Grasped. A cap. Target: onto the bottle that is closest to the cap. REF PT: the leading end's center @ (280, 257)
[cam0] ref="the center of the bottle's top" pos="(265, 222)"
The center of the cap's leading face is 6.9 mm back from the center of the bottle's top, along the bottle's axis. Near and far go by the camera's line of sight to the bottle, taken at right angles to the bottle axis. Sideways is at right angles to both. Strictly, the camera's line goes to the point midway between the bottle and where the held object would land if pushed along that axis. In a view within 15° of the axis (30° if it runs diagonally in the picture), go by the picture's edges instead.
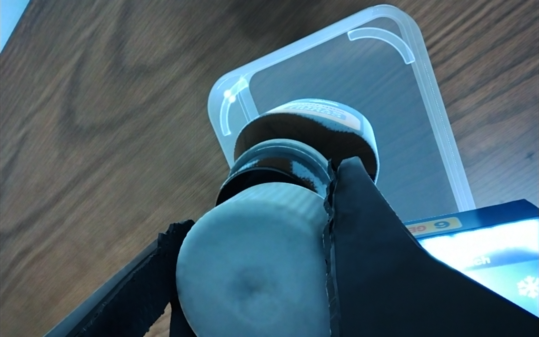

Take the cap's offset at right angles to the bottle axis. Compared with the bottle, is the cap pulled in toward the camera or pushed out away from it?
Pushed out

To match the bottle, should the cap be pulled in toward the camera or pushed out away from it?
Pulled in

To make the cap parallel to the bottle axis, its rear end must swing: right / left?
Right

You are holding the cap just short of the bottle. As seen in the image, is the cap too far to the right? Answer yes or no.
Yes

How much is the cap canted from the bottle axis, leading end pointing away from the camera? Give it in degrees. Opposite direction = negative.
6

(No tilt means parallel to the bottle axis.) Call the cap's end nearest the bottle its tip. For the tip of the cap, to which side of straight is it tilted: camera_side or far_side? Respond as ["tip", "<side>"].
["tip", "far_side"]
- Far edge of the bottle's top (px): (243, 265)
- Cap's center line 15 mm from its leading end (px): (255, 292)
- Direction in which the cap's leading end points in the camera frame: [0.29, -0.13, 0.95]
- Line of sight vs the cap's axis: 27°
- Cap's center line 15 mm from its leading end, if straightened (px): (259, 305)
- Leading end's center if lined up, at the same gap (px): (256, 236)
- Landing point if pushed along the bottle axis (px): (287, 241)
